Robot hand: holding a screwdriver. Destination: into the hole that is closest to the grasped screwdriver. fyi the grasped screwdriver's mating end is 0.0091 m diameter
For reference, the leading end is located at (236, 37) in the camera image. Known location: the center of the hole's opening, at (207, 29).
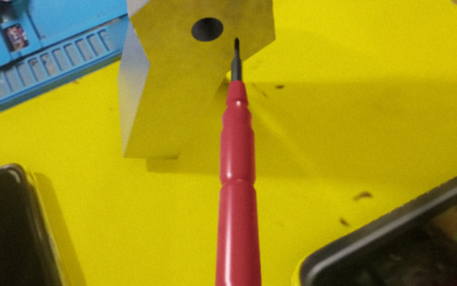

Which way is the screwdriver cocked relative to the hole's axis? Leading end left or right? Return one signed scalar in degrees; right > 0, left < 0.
+11
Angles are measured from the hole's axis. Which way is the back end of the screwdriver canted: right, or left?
It's canted left.
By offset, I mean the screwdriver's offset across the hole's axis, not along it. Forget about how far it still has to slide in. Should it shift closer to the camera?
Yes
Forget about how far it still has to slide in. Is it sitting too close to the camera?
No
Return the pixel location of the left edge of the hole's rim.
(191, 34)
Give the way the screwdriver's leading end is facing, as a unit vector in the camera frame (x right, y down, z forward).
[0.00, -0.86, 0.51]
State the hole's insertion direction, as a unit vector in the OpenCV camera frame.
[-0.18, -0.84, 0.51]
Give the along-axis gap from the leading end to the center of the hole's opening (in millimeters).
2 mm
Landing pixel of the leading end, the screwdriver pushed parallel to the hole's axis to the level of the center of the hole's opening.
(235, 32)
